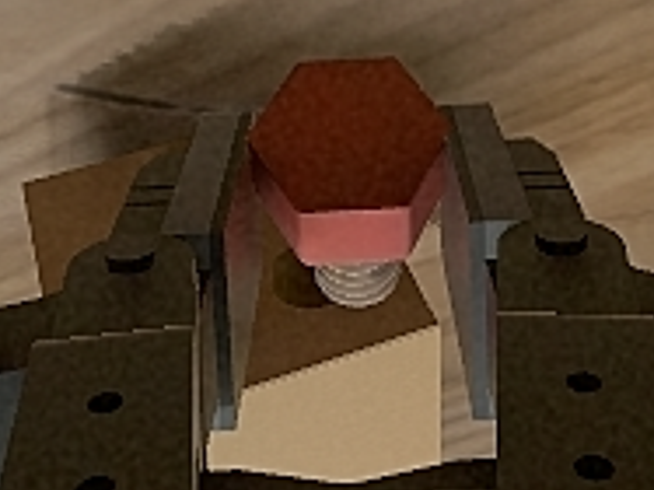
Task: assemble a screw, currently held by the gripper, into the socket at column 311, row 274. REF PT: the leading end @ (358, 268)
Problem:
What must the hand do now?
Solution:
Swing the screw's tail end 14 degrees away from the viewer, pivoting on its leading end. Shift the screw 0.69 cm to the left and 1.13 cm away from the viewer. Then slide it straight in.
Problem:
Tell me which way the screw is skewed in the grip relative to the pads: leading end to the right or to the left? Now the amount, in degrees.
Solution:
0 degrees
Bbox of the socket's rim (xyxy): [268, 241, 354, 308]
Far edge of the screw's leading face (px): (355, 229)
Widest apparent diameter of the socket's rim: 86 px
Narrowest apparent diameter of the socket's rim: 66 px
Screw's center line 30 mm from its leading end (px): (350, 148)
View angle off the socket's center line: 42 degrees
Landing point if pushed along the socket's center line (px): (360, 331)
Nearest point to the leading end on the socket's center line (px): (307, 212)
